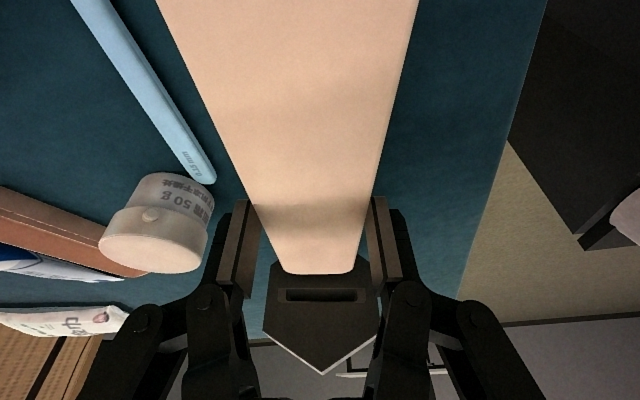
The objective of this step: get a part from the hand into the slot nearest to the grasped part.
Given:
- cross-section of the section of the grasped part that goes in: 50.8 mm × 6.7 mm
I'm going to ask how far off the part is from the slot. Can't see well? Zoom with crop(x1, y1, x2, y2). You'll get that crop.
crop(130, 0, 480, 350)
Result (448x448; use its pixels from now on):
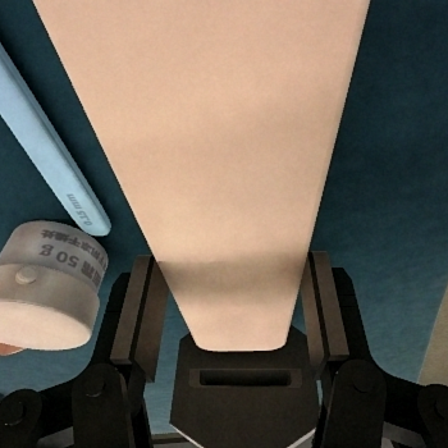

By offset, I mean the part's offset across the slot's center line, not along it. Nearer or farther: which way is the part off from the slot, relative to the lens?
Farther

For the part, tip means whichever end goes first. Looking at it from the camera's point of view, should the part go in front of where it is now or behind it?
front

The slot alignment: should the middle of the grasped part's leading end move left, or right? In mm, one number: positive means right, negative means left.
1

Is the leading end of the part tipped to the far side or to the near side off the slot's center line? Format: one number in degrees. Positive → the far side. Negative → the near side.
4

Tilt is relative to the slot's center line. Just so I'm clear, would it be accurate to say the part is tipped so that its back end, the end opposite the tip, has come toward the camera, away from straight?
Yes

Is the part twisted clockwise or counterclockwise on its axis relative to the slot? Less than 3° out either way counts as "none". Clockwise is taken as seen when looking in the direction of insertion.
none

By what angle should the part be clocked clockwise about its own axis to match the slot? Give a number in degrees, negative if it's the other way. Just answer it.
1
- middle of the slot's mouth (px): (245, 378)
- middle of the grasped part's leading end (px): (241, 346)
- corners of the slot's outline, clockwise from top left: (200, 370), (290, 370), (291, 386), (198, 386)
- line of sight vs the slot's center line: 16°
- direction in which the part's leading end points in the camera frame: [0.03, 0.54, 0.84]
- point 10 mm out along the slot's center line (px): (244, 372)
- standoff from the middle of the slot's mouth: 6 mm
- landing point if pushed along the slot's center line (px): (241, 350)
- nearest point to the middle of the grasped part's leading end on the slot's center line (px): (244, 374)
